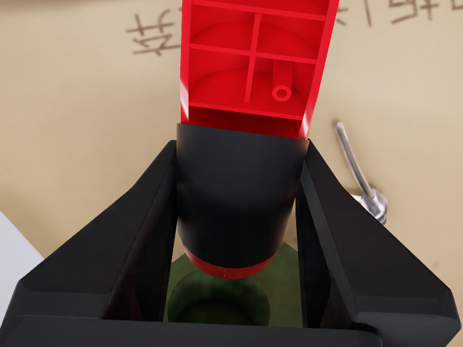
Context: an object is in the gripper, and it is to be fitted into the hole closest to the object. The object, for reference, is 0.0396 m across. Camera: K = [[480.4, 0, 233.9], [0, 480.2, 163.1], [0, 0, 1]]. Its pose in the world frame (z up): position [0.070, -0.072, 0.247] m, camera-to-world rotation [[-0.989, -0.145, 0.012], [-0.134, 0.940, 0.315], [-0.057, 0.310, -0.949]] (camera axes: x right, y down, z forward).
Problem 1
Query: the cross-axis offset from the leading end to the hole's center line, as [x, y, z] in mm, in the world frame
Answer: [0.0, 5.6, 11.8]
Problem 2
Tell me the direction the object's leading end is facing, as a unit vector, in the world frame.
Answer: [-0.01, 0.91, -0.42]
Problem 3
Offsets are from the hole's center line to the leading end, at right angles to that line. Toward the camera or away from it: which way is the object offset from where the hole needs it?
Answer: Away
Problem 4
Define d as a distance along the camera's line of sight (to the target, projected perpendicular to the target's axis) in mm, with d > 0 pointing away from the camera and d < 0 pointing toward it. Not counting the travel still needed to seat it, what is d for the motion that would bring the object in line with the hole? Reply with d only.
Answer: -13.1
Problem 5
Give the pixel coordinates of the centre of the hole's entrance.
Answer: (219, 308)
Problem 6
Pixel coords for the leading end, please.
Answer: (229, 239)
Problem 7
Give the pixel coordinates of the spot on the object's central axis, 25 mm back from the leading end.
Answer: (235, 193)
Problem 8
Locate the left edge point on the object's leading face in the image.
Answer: (183, 232)
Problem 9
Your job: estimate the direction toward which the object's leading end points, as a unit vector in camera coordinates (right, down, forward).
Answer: [-0.09, 0.73, 0.68]
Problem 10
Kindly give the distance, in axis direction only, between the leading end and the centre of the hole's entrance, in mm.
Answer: 27.9
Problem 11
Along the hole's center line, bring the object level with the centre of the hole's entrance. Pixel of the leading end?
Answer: (223, 280)
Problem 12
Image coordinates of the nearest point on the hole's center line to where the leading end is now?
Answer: (225, 268)
